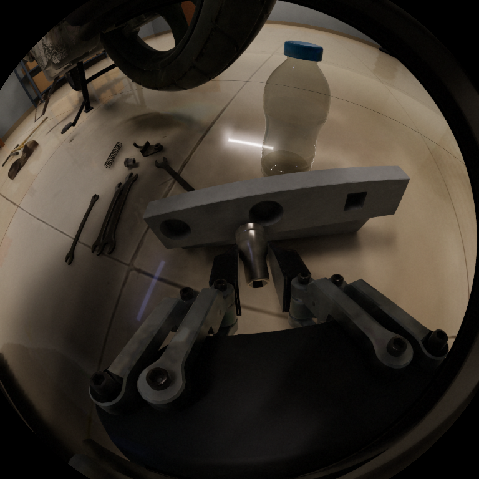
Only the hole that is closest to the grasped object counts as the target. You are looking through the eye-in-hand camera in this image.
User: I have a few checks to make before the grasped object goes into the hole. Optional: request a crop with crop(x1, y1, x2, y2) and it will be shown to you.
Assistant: crop(170, 150, 310, 290)
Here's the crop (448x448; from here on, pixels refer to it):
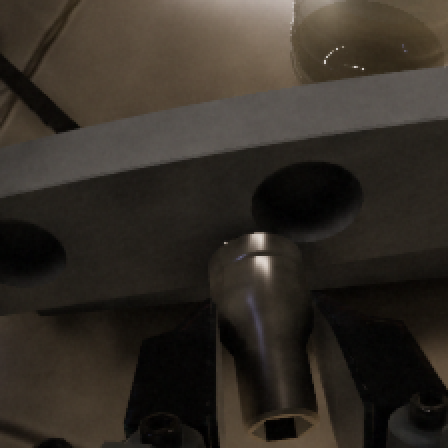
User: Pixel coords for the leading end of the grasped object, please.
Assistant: [254, 258]
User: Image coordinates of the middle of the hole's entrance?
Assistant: [307, 204]
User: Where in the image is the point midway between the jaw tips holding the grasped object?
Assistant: [262, 306]
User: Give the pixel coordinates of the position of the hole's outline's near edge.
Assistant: [303, 161]
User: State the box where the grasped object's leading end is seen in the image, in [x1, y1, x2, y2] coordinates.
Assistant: [209, 227, 298, 285]
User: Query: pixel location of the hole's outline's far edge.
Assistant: [310, 242]
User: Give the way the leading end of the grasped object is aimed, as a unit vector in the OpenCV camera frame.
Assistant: [-0.10, -0.79, 0.60]
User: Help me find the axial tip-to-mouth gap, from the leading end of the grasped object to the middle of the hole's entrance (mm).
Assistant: 1.2 mm
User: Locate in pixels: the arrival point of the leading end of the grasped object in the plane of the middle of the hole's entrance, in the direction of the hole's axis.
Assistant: [253, 254]
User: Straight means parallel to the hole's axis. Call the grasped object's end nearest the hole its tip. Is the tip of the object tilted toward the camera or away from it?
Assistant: toward
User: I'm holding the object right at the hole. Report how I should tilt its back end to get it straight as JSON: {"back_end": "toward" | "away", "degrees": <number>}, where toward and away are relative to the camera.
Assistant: {"back_end": "toward", "degrees": 2}
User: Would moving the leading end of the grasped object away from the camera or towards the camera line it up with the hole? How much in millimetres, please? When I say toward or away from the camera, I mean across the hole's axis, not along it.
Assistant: Towards, 13.4 mm
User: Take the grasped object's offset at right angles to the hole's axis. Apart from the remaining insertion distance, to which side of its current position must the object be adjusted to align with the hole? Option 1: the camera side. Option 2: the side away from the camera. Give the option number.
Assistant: 1
